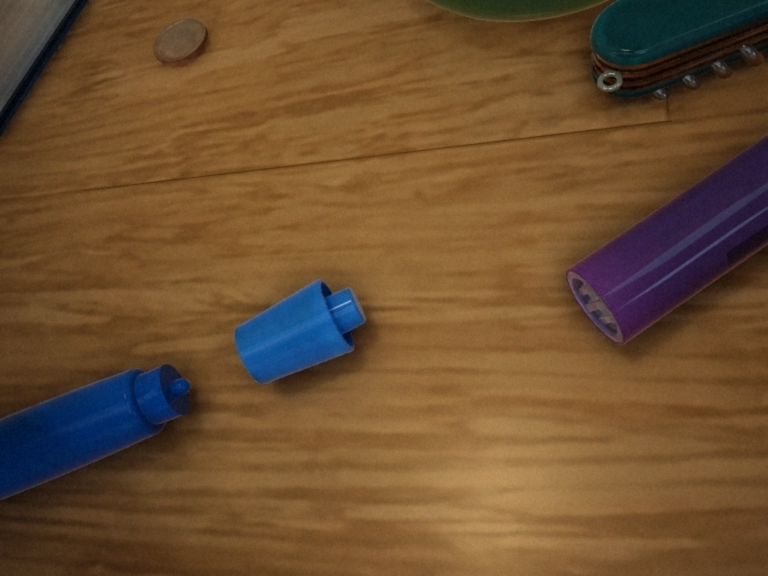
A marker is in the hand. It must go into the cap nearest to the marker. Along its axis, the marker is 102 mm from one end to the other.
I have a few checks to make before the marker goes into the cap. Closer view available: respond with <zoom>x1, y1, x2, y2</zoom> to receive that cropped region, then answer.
<zoom>0, 160, 360, 520</zoom>
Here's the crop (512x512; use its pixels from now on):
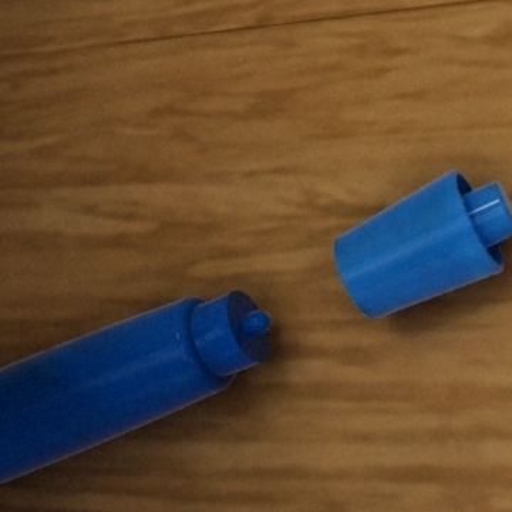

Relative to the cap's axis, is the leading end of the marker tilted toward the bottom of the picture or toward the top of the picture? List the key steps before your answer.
Leading end at [269, 317]
30 mm back along its center line: [106, 383]
If it were straight, that would be at [107, 394]
The difference has a component of 10.8 px toward the top of the picture
At about 6.12 px/mm, that's 10.8 / 6.12 = 1.8 mm
Its back end leans asin(1.8 / 30) = 3° that way, so its leading end points toward the bottom of the picture
Answer: down

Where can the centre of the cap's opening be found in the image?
[355, 278]

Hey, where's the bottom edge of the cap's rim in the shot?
[373, 315]

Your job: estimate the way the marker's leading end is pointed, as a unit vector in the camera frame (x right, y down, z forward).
[0.92, -0.37, -0.11]

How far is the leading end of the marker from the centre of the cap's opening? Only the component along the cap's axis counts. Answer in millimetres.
15.5 mm

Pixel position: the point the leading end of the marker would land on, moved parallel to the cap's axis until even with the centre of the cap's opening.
[354, 276]
